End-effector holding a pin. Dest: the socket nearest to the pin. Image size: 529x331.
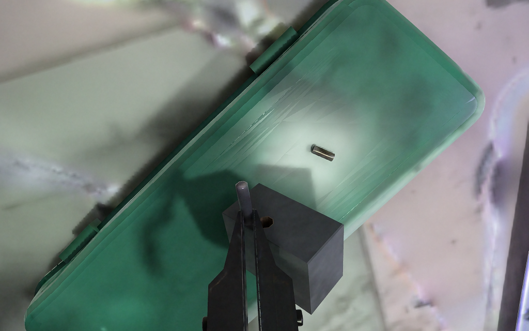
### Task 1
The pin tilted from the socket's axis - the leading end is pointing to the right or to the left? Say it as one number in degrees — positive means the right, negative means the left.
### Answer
0

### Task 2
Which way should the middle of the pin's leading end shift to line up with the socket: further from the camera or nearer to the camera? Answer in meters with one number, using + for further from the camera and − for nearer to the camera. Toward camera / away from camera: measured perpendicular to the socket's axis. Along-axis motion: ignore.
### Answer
0.002

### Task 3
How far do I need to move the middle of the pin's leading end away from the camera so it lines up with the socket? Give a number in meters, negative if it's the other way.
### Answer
0.002

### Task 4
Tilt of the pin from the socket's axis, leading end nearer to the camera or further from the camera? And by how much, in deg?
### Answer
0°

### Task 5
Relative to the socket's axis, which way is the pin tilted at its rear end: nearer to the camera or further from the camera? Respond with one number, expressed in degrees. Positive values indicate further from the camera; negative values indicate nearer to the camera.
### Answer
0
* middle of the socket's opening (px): (265,222)
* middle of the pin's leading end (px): (248,221)
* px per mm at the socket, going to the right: 2.4
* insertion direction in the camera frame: [0.11, 0.79, 0.60]
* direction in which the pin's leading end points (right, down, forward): [0.12, 0.79, 0.60]
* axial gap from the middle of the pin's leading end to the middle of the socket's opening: 0.004 m
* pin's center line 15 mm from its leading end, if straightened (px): (243,194)
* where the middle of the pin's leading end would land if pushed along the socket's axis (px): (250,228)
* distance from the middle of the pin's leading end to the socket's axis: 0.007 m
